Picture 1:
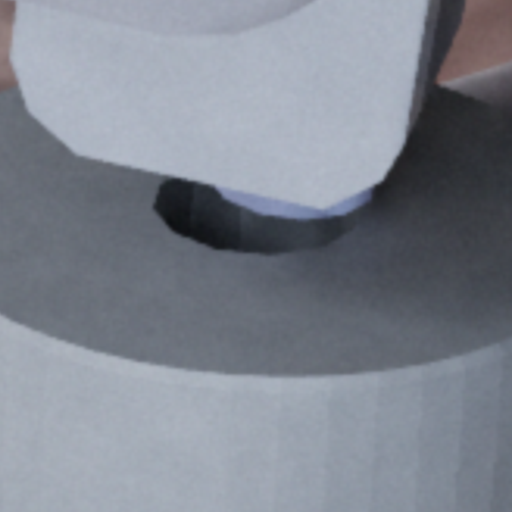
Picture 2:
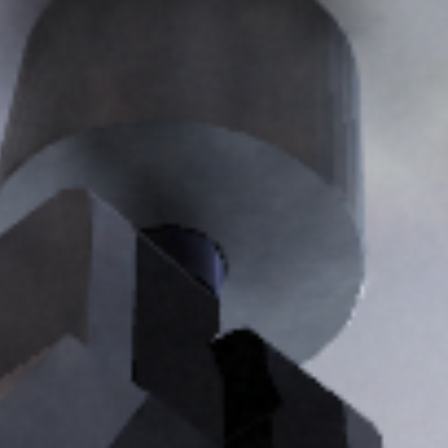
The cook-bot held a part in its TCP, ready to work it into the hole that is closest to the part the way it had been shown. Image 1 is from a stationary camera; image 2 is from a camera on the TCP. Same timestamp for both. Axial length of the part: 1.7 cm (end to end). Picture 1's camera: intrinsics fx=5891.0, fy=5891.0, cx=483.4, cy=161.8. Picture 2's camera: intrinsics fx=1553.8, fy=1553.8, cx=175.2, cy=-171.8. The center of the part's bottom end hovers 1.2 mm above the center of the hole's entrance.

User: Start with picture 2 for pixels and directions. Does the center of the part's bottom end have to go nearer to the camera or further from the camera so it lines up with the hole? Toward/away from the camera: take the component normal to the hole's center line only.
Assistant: further

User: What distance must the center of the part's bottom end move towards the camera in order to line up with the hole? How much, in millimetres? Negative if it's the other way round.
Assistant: -1.7

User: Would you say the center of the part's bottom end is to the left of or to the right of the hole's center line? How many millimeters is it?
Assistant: right, 0.2 mm

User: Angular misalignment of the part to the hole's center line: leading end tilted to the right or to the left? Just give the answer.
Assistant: left
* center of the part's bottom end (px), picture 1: (292, 178)
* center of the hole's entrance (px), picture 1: (257, 206)
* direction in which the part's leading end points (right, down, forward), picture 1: [-0.10, 0.88, 0.46]
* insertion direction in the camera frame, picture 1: [-0.07, 0.89, 0.45]
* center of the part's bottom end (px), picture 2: (175, 262)
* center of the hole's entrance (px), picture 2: (172, 265)
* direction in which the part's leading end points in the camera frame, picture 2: [0.04, -0.50, 0.87]
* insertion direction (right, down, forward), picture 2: [0.07, -0.51, 0.86]
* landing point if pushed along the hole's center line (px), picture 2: (176, 251)
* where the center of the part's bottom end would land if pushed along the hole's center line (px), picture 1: (290, 201)

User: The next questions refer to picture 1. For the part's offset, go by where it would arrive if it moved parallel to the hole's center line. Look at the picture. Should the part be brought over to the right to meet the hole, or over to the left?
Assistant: left
